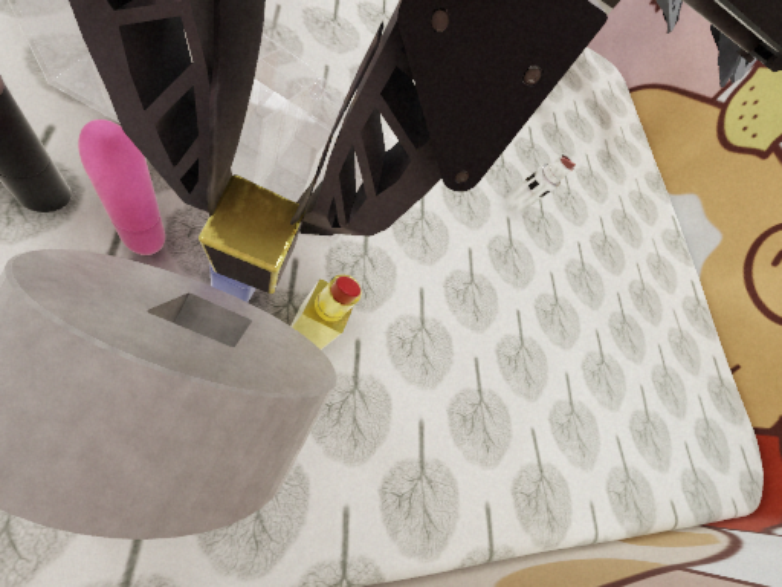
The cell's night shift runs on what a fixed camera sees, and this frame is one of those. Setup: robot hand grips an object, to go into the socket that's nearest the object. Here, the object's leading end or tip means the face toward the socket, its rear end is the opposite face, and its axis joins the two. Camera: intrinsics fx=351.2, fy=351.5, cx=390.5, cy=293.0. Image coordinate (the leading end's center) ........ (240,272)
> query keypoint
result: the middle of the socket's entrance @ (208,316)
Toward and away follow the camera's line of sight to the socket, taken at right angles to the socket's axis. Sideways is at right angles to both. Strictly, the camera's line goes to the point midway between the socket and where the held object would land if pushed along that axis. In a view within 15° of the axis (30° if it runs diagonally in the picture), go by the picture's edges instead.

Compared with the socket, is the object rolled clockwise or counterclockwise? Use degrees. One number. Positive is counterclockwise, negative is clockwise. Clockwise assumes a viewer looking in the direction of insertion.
-2
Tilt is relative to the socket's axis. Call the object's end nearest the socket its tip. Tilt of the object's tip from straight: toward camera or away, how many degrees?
Toward, 19°
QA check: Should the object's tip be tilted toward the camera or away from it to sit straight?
The tip should be tilted 19° away from the camera.
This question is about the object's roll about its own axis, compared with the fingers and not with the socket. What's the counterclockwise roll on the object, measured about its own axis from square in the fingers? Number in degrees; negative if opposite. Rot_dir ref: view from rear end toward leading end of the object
+1
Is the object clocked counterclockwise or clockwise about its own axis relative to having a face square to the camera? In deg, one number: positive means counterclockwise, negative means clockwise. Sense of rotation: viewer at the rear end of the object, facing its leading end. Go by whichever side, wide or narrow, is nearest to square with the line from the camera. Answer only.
-8
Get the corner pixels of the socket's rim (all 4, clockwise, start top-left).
(144,311), (189,292), (252,320), (234,348)
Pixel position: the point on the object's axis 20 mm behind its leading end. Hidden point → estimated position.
(267,216)
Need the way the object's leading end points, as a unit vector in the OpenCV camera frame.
[-0.31, 0.91, -0.29]
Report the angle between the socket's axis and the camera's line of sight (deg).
74°
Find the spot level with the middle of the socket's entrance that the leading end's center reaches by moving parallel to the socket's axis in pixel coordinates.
(216,319)
